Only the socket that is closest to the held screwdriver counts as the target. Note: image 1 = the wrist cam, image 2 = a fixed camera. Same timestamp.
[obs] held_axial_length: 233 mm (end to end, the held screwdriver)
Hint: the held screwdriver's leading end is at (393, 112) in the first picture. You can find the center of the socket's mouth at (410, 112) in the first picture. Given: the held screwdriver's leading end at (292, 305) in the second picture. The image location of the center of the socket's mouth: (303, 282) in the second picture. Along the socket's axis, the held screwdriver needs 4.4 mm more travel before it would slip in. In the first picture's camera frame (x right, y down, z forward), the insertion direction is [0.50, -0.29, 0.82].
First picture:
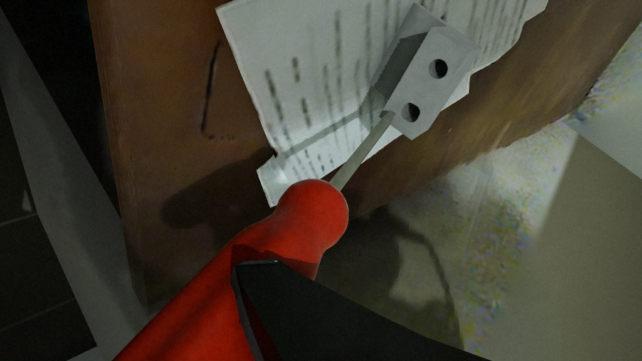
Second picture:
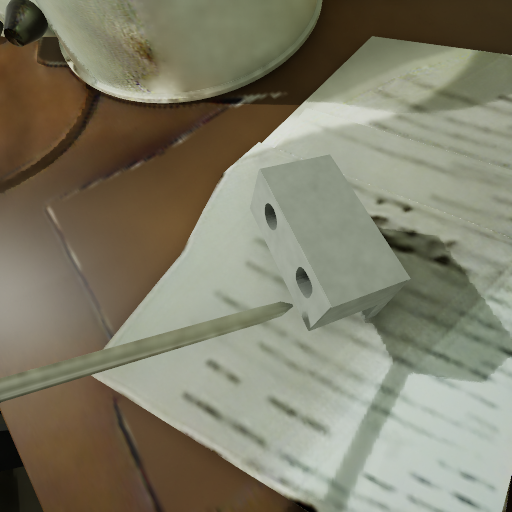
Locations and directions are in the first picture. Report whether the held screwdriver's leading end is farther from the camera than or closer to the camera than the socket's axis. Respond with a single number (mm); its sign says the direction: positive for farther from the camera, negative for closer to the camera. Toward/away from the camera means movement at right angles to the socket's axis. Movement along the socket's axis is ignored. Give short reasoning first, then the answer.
The first picture: leading end at (393, 112), socket at (410, 112)
The second picture: leading end at (292, 305), socket at (303, 282)
Let g be the gap along the axis, d the offset away from the first picture's camera, and s the offset downward in the first picture
s ≈ -4.4 mm
In the first picture it looks 8.8 mm out along the axis: 0.37 g + 0.93 d + 0.02 s = 8.8
In the second picture it looks 6.6 mm out along the axis: 0.91 g + 0.1 d - 0.4 s = 6.6
Solving: g = 4.5 mm, d = 7.8 mm
=> 7.8

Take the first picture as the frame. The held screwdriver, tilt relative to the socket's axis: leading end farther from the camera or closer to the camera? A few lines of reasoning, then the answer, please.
Leading end at (393, 112)
50 mm back along its center line: (371, 140)
If it were straight, that would be at (355, 129)
The difference has a component of 8.7 px closer to the camera
At about 1.78 px/mm, that's 8.7 / 1.78 = 4.9 mm
Its rear end leans asin(4.9 / 50) = 6° that way, so its leading end points farther from the camera
=> Farther

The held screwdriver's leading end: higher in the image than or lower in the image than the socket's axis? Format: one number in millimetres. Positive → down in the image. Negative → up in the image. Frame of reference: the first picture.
-4.4

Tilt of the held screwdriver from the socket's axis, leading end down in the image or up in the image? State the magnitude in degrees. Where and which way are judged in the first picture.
Up, 9°

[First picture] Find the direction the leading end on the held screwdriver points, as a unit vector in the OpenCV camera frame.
[0.35, -0.40, 0.85]

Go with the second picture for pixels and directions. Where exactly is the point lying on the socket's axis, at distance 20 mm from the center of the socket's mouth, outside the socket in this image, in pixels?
(251, 300)

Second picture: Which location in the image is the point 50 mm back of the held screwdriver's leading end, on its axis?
(154, 345)

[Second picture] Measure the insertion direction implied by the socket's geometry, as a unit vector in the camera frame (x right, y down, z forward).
[0.91, -0.26, 0.31]

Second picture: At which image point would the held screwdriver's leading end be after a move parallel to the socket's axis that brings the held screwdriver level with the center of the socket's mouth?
(303, 301)

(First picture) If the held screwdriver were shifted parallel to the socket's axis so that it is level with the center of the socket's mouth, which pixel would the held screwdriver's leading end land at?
(396, 111)
